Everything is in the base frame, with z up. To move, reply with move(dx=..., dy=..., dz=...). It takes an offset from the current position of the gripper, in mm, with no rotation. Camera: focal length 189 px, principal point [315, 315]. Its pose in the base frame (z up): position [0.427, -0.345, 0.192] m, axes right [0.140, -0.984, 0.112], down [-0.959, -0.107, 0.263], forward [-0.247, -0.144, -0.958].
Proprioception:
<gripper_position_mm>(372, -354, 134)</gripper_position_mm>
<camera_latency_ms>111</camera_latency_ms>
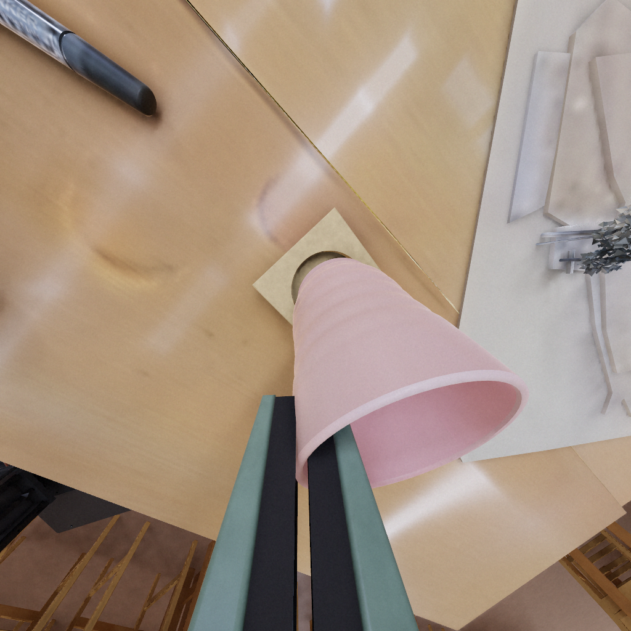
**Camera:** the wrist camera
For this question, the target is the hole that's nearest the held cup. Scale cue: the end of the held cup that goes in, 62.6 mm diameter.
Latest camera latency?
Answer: 111 ms

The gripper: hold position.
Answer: move(dx=0, dy=0, dz=0)

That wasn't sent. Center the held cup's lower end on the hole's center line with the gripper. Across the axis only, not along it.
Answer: move(dx=2, dy=3, dz=0)
